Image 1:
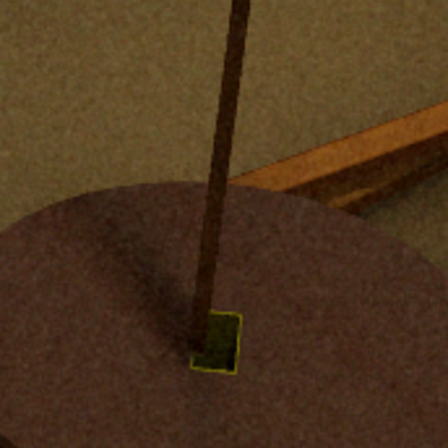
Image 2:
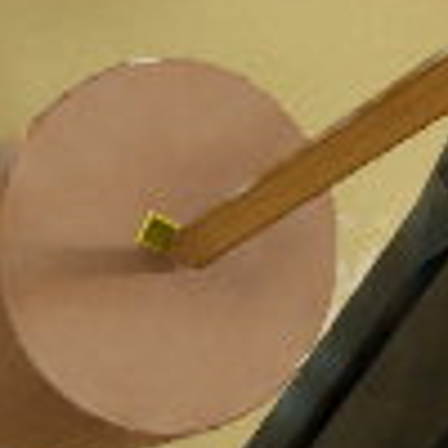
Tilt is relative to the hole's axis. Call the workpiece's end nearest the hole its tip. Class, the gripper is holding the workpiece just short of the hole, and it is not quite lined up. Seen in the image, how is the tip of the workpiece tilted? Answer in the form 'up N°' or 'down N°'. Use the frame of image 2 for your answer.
down 2°

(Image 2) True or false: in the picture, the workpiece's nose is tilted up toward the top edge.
False

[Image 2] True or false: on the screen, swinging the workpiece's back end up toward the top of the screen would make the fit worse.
True

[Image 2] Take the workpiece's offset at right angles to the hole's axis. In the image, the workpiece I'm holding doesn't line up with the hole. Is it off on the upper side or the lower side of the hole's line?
lower

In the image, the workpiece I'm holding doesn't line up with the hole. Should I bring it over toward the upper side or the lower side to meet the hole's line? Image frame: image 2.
upper
